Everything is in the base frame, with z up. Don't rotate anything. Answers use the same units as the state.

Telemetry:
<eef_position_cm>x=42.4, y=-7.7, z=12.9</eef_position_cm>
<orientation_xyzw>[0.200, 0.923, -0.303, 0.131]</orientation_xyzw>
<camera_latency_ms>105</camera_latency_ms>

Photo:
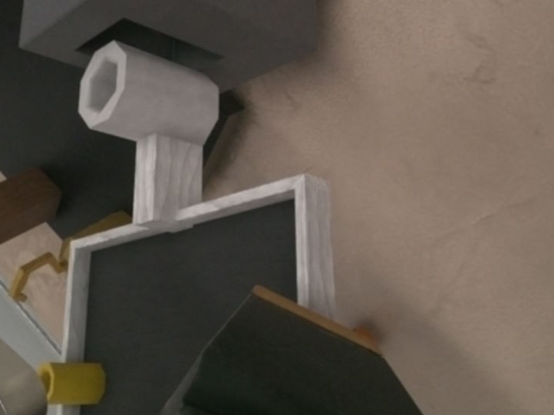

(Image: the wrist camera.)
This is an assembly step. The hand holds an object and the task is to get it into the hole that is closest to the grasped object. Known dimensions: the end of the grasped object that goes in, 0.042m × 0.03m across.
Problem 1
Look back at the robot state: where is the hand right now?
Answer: x=42.4, y=-7.7, z=12.9
